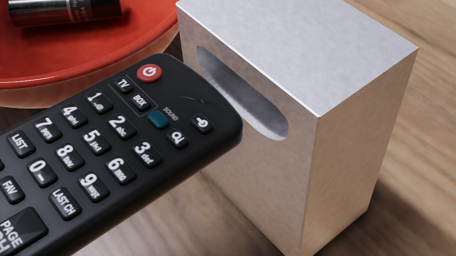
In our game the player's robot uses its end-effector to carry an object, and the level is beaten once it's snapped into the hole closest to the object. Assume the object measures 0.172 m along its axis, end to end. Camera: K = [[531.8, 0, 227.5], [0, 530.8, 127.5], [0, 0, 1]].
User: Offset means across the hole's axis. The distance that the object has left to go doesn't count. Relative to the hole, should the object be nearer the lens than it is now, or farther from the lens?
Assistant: Farther
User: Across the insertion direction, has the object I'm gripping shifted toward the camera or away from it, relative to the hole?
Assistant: It has shifted toward the camera.
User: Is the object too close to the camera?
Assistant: Yes.
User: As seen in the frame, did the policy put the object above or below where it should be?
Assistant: Above
